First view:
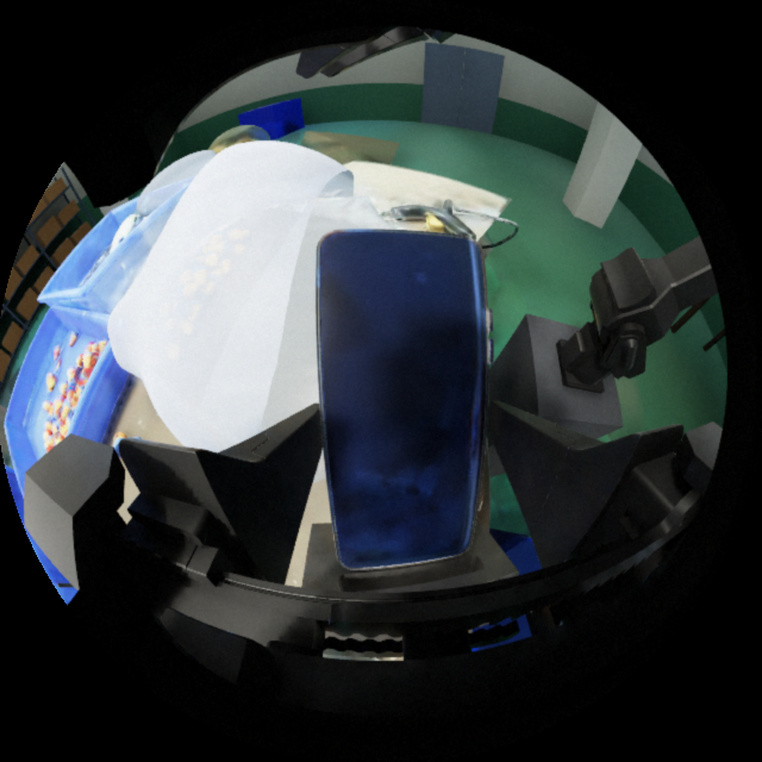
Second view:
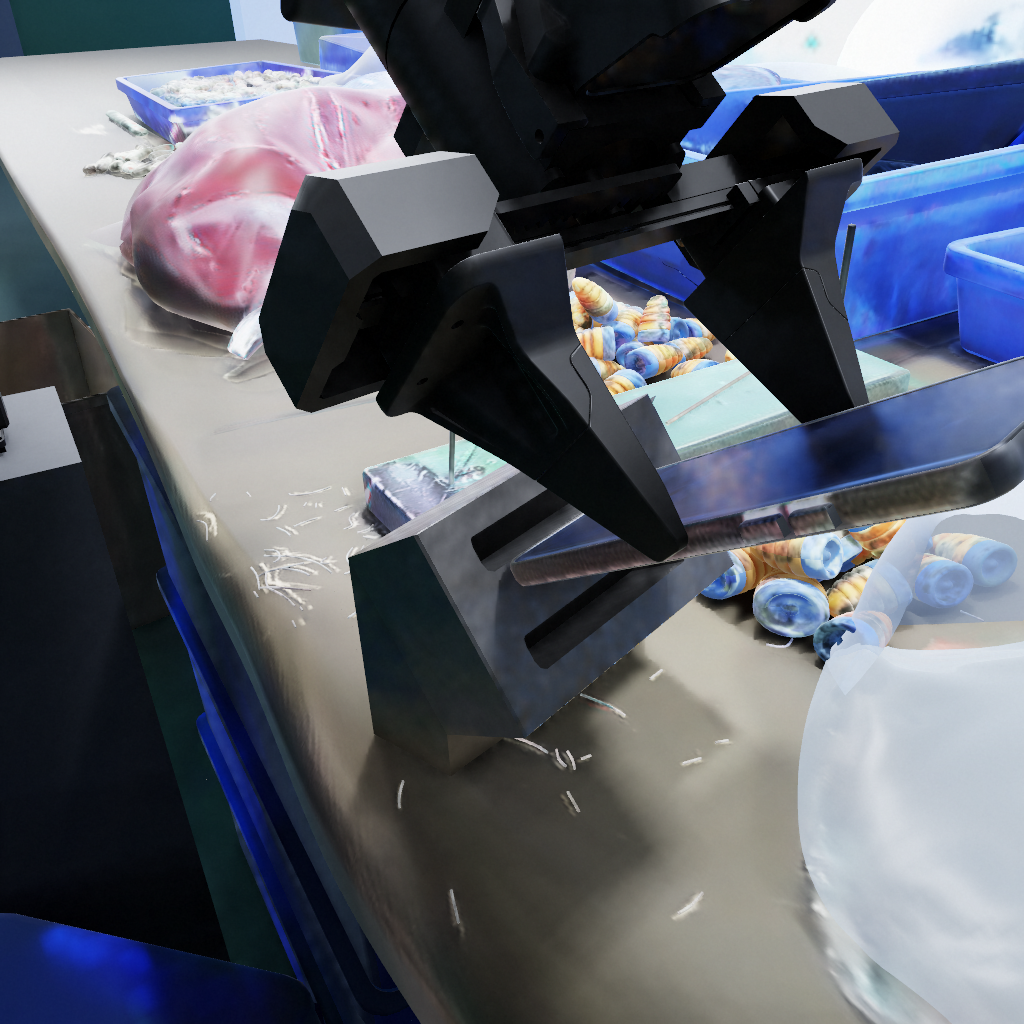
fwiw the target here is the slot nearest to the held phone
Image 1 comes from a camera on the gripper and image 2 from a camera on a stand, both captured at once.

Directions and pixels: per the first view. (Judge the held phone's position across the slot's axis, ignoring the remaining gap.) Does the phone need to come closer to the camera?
Yes.

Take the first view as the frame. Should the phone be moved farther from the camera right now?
No

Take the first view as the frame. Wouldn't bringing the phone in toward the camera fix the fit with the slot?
Yes

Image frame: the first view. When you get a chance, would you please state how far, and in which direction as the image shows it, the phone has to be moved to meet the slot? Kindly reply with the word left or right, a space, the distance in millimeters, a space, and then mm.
right 3.8 mm
